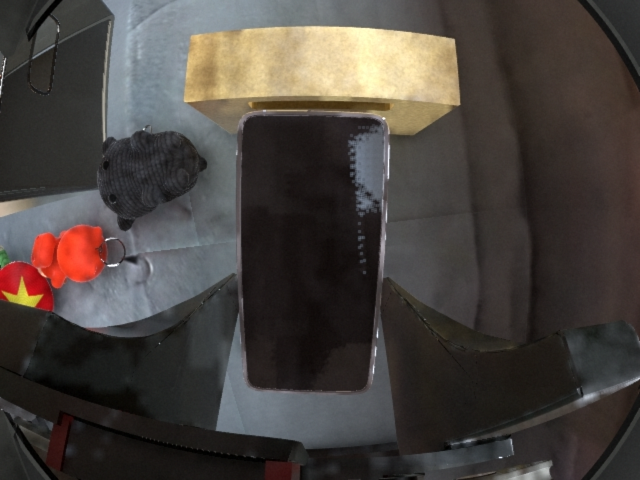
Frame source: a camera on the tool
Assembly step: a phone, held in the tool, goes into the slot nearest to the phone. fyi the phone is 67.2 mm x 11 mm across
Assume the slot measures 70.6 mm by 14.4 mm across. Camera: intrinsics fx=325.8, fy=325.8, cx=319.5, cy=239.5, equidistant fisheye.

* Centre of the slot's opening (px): (321, 104)
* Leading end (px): (313, 112)
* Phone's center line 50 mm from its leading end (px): (310, 222)
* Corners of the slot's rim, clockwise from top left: (247, 102), (395, 103), (388, 111), (252, 109)
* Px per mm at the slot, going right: 2.0
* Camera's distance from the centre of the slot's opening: 16.4 cm
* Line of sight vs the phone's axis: 77°

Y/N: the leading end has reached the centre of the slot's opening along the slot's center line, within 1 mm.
No
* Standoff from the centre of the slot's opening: 7.7 mm
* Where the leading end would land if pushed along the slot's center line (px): (314, 96)
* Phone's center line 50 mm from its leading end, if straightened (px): (312, 223)

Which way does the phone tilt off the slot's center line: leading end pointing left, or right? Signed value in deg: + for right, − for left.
1

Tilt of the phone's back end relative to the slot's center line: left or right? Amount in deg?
Left, 1°

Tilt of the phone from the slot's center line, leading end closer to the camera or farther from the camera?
Closer

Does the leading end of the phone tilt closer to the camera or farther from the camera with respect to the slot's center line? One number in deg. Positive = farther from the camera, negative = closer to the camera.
-3

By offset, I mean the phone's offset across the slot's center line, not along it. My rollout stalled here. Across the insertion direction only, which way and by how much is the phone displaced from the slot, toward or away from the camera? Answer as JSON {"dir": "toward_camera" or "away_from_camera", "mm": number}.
{"dir": "toward_camera", "mm": 13.8}
